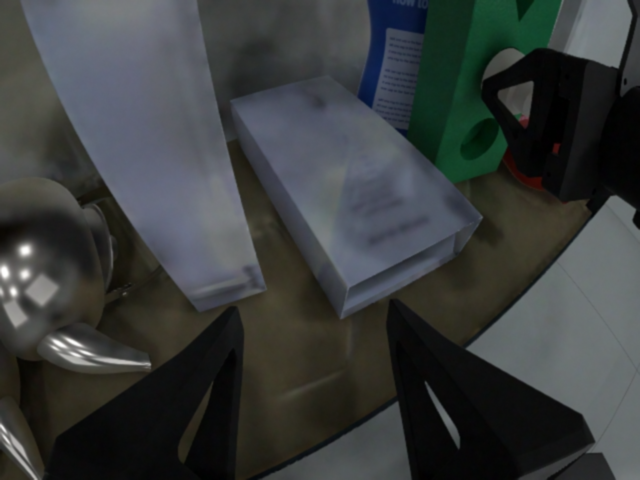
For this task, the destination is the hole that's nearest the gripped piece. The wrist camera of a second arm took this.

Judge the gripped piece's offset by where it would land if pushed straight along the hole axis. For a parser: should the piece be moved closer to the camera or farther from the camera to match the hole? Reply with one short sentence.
It should be moved farther from the camera.
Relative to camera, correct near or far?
Far
